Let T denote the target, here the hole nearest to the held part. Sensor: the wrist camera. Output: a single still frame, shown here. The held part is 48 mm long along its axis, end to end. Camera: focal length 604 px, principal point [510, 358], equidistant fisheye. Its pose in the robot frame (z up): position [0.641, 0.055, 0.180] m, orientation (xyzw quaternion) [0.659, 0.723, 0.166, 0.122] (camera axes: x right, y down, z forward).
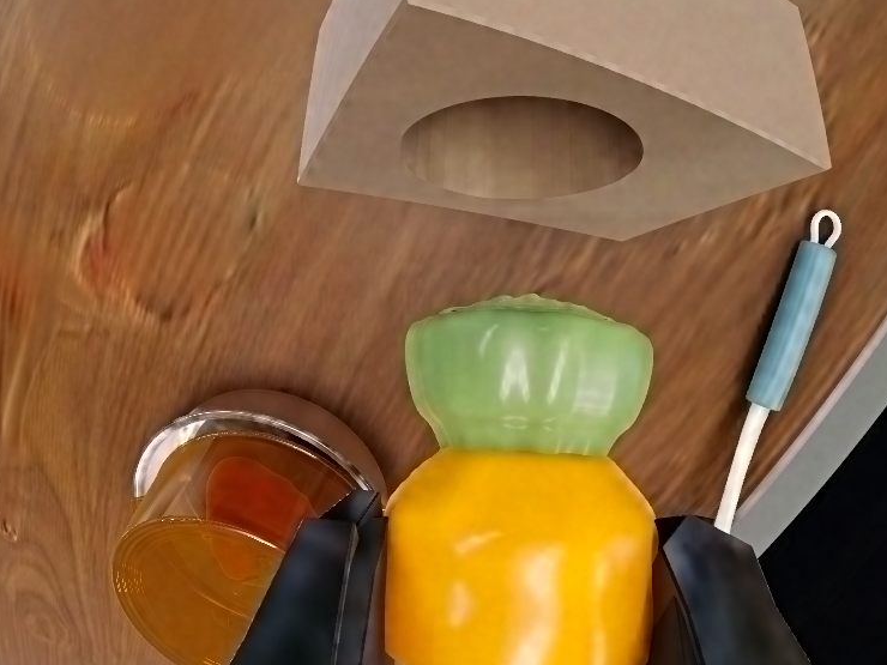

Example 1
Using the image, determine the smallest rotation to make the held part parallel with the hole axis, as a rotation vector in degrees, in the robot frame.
[-2, 0, 3]
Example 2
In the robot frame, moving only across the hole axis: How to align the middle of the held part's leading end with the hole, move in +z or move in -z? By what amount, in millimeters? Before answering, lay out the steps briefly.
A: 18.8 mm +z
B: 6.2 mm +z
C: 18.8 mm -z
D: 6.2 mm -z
Move right ≈ -2.4 mm, along [-0.11, 0.99, 0.07]
Move away from the camera ≈ 6.9 mm, along [0.48, 0.12, -0.87]
z: -2.4 × 0.07 + 6.9 × -0.87 = -6.2 mm
Answer: D
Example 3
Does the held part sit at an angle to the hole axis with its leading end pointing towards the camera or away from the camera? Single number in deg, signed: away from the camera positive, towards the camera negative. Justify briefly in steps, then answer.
If it were straight, the held part would be seen about 79° from end-on
It's seen about 78° from end-on
Its rear end leans 79 - 78 = 1° towards the camera, so its leading end points away from the camera
Answer: 1
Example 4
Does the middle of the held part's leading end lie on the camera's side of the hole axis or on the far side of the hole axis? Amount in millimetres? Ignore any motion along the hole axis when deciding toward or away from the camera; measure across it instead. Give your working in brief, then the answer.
Leading end at [537, 302], hole at [520, 157]
Gap along the axis ≈ 24.7 mm
Pushed straight in, it lands at [536, 137]
Its miss has a component of 19.4 px towards the camera
Scale that way ≈ 2.81 px/mm
Offset = 19.4 / 2.81 = 6.9 mm
Answer: camera's side, 6.9 mm
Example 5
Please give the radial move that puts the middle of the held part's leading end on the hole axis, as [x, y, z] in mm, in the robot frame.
[3.6, -1.6, -6.2]
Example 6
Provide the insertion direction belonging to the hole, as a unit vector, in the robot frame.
[-0.87, -0.06, -0.49]
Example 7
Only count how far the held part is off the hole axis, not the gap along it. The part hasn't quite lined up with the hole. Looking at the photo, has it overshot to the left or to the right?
It has overshot to the right.
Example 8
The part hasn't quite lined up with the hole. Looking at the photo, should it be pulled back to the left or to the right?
It should be pulled back to the left.
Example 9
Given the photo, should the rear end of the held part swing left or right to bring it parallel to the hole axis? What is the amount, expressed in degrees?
right, 4 deg
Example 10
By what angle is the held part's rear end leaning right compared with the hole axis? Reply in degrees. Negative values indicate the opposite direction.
-4
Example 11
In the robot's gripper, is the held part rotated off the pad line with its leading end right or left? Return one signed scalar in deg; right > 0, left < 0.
1
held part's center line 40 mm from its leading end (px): [515, 597]
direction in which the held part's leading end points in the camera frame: [0.07, -0.99, 0.11]
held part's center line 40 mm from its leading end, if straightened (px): [535, 596]
